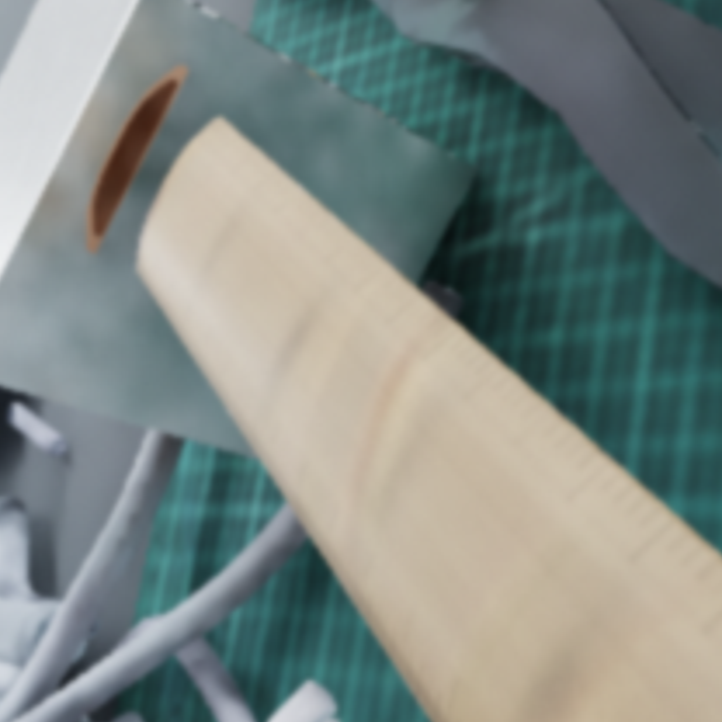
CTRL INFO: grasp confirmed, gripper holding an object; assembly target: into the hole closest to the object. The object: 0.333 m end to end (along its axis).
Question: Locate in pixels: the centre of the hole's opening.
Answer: (127, 154)
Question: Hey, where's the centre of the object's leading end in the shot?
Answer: (172, 192)
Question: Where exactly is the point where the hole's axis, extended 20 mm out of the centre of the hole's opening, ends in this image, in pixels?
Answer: (177, 194)
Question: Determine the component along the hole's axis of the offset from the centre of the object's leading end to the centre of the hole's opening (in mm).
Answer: 13.9
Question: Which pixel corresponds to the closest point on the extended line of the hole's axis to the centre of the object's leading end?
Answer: (161, 181)
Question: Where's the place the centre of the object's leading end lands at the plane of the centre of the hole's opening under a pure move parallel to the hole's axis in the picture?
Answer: (138, 164)
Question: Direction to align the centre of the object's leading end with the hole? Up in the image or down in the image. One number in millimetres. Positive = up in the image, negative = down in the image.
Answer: 2.0
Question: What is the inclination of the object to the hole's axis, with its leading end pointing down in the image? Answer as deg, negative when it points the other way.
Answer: 5
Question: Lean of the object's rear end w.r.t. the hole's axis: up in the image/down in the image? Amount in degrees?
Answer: 5 degrees up
